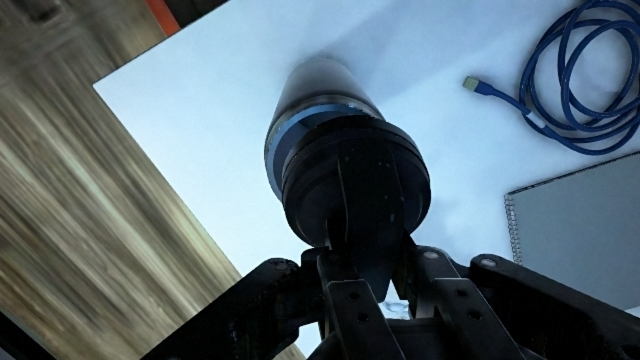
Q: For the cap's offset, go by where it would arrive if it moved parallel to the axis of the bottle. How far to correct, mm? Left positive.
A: 11.2 mm
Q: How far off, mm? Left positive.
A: -11.2 mm
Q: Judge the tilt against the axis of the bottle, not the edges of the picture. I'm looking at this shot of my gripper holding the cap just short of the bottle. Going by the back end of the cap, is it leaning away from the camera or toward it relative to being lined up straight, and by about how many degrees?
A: Away from the camera, 16°
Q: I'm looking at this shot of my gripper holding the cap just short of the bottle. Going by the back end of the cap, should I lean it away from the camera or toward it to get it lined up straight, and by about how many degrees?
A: Toward the camera, 16°
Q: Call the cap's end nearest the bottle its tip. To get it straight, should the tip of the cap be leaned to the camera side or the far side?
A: Lean it 16° to the far side.
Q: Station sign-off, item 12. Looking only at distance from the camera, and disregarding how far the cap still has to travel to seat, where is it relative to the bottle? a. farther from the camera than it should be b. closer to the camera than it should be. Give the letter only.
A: b
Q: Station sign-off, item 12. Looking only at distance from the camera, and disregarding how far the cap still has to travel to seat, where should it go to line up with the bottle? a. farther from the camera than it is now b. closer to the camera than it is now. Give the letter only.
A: a
